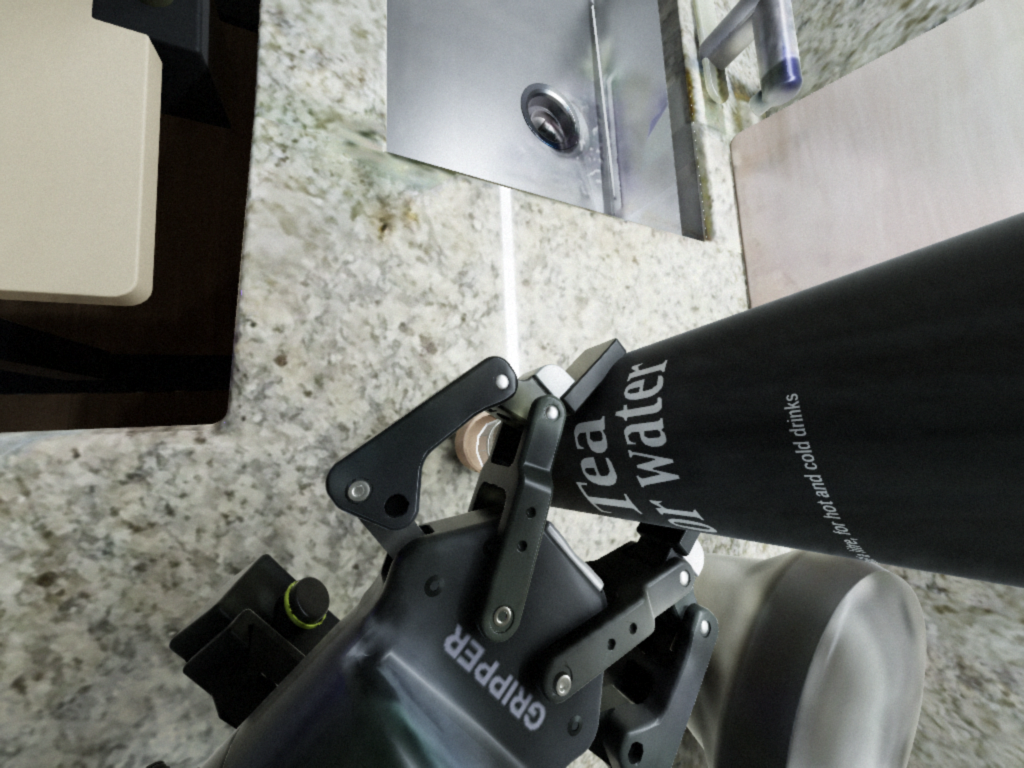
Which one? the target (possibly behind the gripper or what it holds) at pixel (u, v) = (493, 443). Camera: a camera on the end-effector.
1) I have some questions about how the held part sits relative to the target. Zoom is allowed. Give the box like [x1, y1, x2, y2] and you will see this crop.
[380, 300, 660, 580]
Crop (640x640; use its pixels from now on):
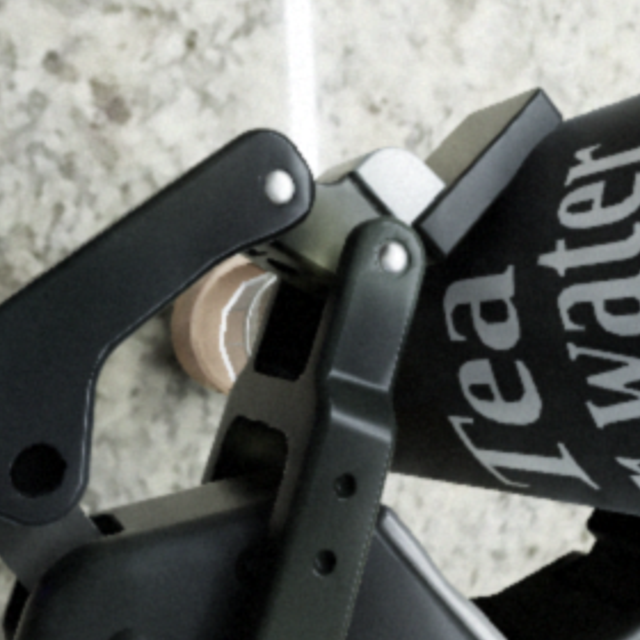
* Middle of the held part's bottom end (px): (278, 337)
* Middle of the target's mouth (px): (260, 327)
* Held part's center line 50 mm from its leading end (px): (372, 328)
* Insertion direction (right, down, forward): [-0.42, 0.12, 0.90]
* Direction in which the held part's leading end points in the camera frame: [-0.50, 0.20, 0.84]
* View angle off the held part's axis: 29 degrees
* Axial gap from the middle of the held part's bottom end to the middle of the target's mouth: 9.1 mm
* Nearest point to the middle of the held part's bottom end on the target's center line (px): (271, 328)
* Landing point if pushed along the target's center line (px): (267, 335)
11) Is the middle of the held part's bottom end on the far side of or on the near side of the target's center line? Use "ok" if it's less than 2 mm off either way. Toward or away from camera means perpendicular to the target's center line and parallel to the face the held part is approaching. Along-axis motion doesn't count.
Far side
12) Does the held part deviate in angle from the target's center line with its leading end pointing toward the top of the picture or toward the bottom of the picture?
Down
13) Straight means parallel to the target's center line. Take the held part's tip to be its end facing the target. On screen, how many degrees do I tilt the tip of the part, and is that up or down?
6°, up
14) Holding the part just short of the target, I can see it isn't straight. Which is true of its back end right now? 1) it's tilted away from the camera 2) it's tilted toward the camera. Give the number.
1
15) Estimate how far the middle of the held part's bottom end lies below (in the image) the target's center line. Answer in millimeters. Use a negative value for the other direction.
2.4
